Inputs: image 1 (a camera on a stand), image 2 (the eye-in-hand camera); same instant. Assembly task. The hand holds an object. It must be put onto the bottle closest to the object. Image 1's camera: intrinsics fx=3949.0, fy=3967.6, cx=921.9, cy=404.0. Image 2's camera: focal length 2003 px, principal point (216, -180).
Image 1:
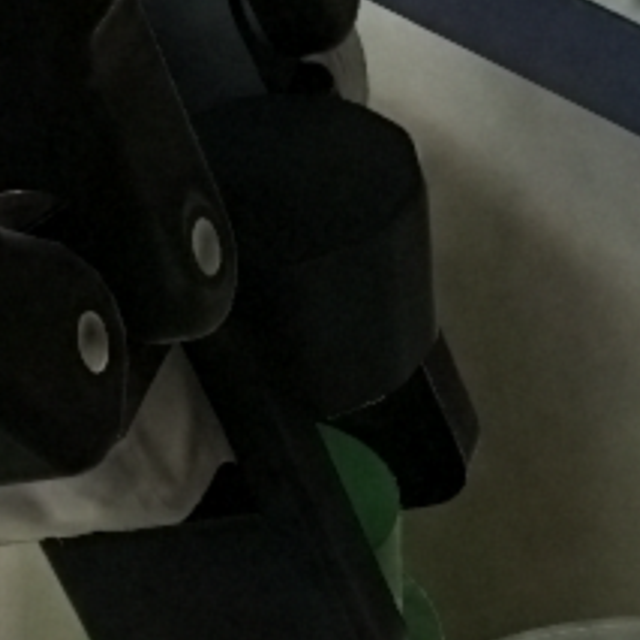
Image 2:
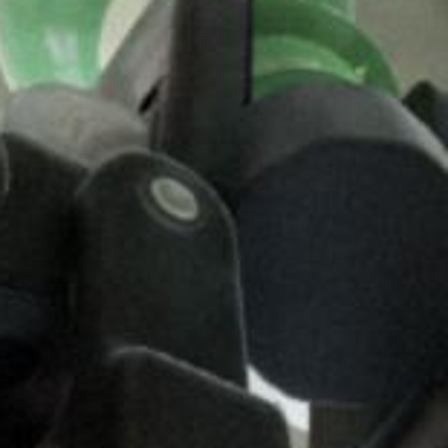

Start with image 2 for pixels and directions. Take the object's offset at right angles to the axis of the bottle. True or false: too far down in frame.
False
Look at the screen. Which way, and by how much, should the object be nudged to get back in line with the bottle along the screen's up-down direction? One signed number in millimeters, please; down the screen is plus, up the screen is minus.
+1.5 mm
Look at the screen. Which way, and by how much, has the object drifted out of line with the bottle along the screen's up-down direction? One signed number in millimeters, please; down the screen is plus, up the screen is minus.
-1.5 mm
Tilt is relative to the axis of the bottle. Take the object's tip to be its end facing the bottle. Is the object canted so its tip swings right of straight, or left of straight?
Right
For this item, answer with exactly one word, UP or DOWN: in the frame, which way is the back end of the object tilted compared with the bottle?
DOWN
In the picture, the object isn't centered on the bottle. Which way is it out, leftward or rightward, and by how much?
Leftward, 1.0 mm
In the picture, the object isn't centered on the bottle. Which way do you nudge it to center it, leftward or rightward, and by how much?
Rightward, 1.0 mm
